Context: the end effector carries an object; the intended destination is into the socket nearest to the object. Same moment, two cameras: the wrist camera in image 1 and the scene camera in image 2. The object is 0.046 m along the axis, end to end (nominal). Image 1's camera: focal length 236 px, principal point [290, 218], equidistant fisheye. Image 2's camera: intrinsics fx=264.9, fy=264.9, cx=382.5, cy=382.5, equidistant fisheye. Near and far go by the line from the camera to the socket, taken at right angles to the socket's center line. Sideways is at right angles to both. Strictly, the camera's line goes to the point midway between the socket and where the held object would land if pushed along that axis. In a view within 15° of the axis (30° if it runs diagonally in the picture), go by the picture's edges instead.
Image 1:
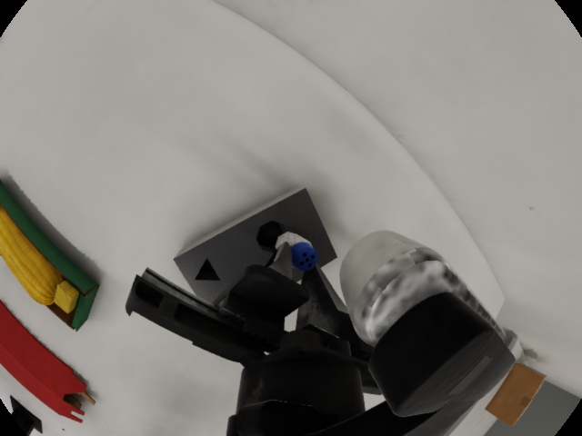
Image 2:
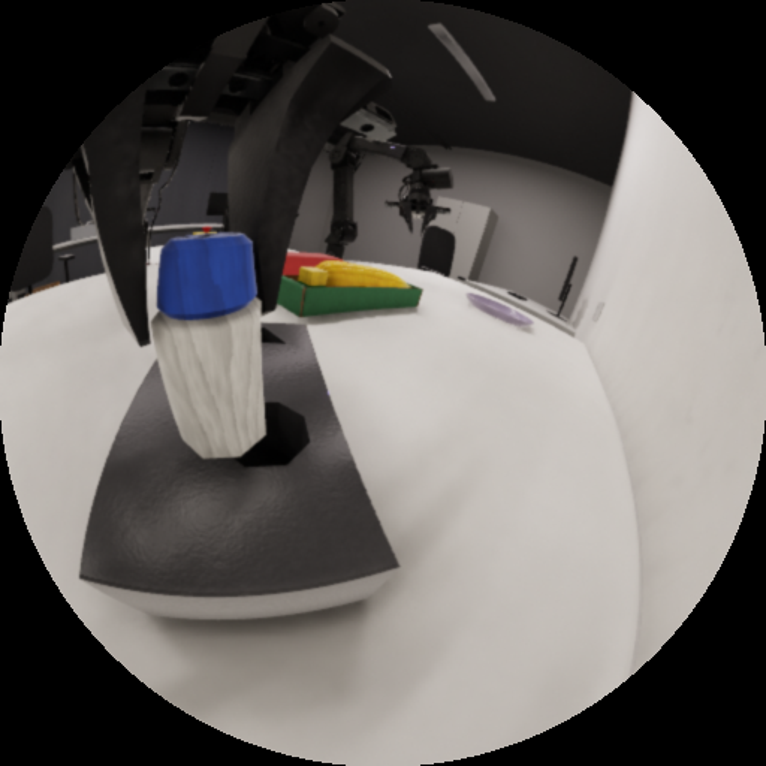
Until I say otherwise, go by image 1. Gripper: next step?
Swing the object's tail end 2 degrees left and 2 degrees up in the image, pivoting on its leading end. Shift the object 12 mm left and 6 mm up in the image. Then push it straight in.
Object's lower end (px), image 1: [287, 244]
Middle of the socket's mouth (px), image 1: [272, 237]
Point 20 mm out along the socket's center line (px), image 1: [277, 241]
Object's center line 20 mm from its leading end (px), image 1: [295, 250]
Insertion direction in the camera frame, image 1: [-0.27, -0.09, 0.96]
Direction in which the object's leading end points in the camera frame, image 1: [-0.31, -0.13, 0.94]
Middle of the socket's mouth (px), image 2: [263, 430]
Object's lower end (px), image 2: [225, 428]
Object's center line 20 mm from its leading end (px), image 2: [212, 360]
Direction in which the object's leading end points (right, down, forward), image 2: [-0.20, 0.82, 0.53]
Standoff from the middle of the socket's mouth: 9 mm
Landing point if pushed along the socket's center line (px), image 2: [229, 450]
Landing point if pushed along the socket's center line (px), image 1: [285, 242]
